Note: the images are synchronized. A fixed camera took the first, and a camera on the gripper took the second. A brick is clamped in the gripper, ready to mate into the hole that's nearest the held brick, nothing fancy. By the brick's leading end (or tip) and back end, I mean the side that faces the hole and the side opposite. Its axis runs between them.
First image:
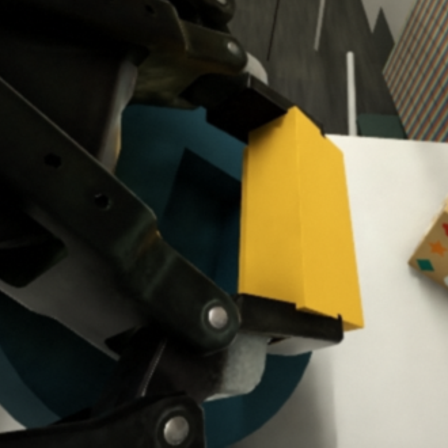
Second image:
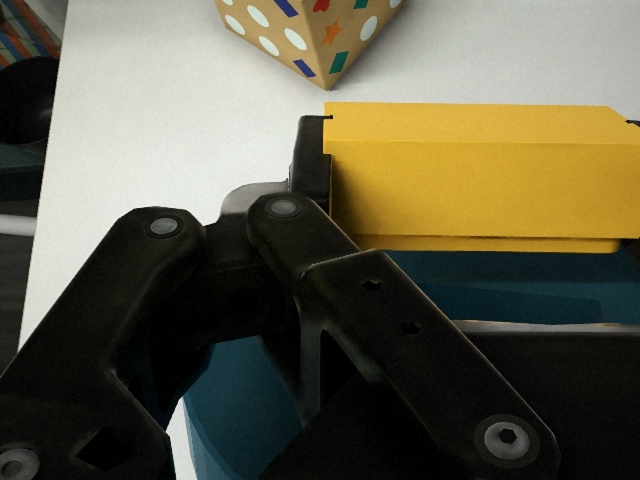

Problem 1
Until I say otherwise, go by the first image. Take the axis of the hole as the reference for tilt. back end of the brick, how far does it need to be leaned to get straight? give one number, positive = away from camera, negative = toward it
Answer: -7°
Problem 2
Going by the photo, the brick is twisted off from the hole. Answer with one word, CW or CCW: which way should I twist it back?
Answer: CW
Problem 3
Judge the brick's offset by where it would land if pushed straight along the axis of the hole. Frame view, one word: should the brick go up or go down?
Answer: up
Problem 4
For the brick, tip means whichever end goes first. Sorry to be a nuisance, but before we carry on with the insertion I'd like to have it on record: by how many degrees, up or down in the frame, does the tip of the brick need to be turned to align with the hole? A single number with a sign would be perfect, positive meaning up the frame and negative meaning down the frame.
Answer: -7°
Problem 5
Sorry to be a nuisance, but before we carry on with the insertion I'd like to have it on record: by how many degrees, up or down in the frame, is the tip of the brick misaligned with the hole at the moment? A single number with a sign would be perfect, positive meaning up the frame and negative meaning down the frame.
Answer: +7°
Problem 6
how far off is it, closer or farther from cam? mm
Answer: farther, 7 mm
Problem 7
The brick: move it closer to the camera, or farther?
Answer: Closer
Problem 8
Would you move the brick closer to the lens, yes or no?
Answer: Yes
